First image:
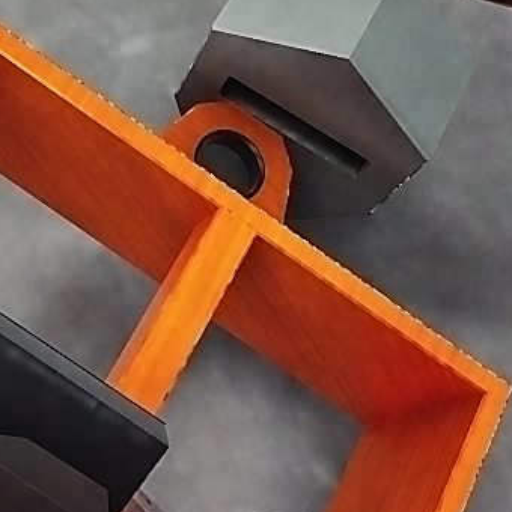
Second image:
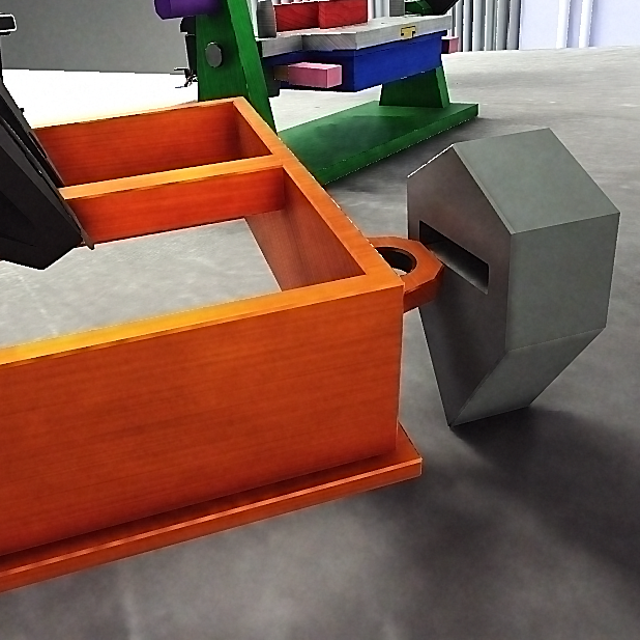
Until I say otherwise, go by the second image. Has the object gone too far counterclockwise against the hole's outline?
No

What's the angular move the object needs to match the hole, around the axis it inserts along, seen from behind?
7 degrees counterclockwise

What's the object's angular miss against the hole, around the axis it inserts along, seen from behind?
7 degrees clockwise

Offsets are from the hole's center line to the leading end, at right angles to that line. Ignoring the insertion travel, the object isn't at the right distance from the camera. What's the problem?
It's too far from the camera.

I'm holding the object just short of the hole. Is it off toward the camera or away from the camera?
It's off away from the camera.

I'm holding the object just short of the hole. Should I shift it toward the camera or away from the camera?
I should shift it toward the camera.

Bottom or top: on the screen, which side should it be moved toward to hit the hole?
top

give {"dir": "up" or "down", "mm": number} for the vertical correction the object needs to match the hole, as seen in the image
{"dir": "up", "mm": 1.1}

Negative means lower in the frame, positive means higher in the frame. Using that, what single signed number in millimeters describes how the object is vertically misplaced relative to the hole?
-1.1 mm
